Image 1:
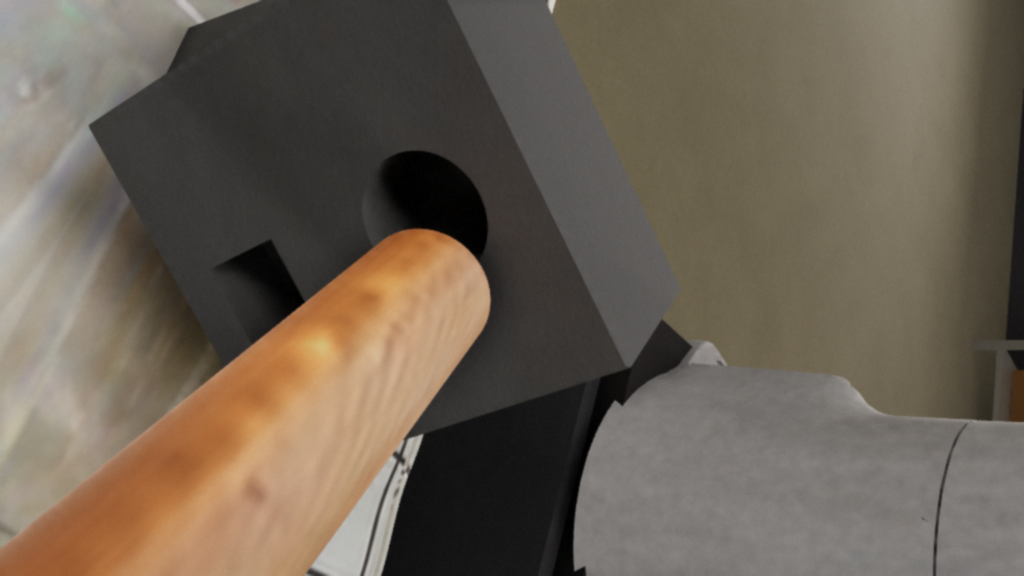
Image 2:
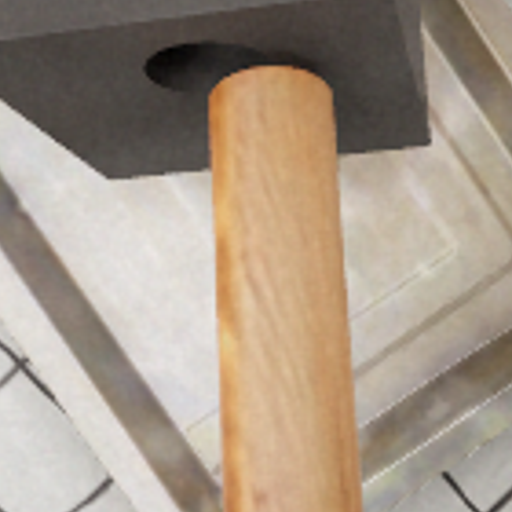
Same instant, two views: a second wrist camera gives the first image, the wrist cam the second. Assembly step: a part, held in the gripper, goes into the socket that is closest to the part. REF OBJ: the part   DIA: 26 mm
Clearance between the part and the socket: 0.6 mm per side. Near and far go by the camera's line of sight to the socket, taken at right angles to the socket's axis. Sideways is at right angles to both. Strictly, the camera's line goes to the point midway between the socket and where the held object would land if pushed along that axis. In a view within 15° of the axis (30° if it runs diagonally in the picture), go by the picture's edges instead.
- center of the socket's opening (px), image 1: (423, 219)
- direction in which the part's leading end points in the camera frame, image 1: [0.24, -0.33, 0.91]
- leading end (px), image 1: (426, 292)
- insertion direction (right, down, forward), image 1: [0.37, -0.35, 0.86]
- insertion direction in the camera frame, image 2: [-0.06, -0.98, 0.21]
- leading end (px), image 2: (270, 96)
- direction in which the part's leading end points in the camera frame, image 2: [-0.07, -0.93, 0.35]
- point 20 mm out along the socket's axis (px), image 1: (372, 251)
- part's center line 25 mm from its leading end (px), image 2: (276, 203)

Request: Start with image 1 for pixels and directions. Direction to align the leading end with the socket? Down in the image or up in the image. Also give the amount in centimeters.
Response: 1.18 cm up

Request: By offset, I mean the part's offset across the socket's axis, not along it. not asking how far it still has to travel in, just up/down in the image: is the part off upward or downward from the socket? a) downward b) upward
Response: a
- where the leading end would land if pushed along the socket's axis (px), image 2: (269, 67)

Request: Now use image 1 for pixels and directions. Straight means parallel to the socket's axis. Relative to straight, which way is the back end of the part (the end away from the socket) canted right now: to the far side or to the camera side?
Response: Camera side
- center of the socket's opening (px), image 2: (209, 69)
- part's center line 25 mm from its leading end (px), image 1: (380, 341)
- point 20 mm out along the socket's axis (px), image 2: (212, 159)
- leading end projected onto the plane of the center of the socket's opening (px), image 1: (441, 280)
